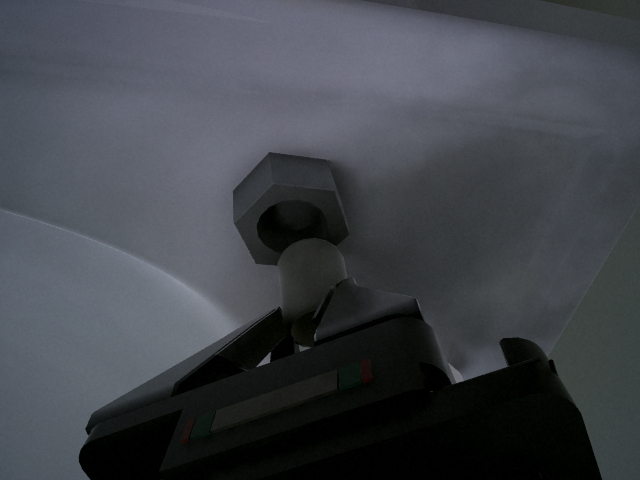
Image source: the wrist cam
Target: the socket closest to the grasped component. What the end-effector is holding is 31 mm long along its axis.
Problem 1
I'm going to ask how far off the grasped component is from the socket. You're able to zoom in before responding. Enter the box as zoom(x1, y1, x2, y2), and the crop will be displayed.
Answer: zoom(220, 190, 390, 360)
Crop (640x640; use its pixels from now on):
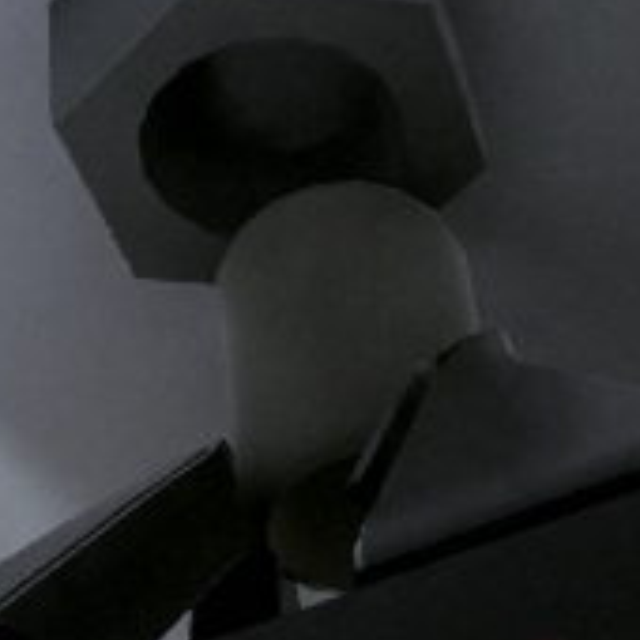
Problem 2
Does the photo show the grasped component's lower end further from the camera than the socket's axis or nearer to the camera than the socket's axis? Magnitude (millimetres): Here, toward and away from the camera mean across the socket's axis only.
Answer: 13.8 mm further
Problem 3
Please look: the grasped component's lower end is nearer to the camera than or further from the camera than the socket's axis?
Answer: further
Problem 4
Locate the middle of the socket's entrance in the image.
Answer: (276, 147)
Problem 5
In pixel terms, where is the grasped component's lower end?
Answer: (343, 268)
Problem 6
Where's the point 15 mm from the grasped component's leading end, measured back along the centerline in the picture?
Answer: (363, 381)
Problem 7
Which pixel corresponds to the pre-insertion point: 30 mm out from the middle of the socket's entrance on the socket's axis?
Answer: (312, 379)
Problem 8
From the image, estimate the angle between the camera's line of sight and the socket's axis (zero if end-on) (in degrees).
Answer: 39.5
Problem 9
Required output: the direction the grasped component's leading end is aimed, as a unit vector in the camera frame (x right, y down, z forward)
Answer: [-0.13, -0.65, 0.74]
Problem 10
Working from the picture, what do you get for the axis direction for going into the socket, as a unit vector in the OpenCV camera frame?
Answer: [-0.13, -0.64, 0.75]
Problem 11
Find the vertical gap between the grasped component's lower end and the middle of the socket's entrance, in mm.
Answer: 2.9
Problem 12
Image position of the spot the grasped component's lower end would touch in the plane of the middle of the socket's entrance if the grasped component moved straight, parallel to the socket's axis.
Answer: (340, 248)
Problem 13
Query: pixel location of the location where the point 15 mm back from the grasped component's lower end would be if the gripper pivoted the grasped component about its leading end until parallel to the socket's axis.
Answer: (363, 380)
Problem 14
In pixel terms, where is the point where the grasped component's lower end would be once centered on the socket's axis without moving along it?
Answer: (279, 167)
